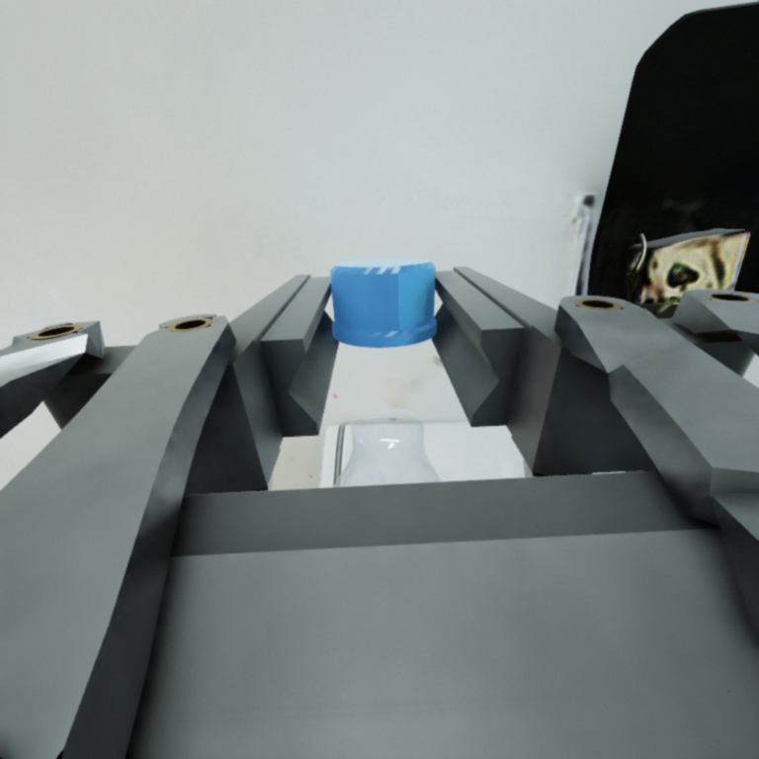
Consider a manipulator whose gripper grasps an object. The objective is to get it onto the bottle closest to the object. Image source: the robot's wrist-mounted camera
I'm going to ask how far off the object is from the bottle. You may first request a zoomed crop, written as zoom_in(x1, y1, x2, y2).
zoom_in(270, 220, 530, 480)
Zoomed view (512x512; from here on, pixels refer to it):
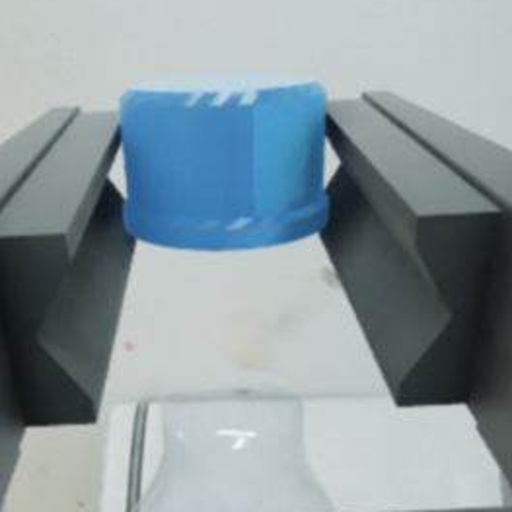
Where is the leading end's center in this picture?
[226, 218]
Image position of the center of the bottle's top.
[231, 404]
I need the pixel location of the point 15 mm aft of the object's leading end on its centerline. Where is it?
[222, 122]
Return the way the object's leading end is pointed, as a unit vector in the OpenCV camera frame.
[0.04, 0.91, 0.41]
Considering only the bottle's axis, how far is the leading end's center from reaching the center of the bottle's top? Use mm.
34 mm
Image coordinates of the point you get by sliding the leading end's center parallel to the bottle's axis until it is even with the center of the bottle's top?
[231, 397]
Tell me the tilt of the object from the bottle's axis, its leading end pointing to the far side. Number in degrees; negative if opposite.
0
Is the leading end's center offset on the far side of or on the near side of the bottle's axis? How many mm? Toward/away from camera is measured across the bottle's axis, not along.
far side, 2 mm
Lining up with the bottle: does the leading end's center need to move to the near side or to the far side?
near side
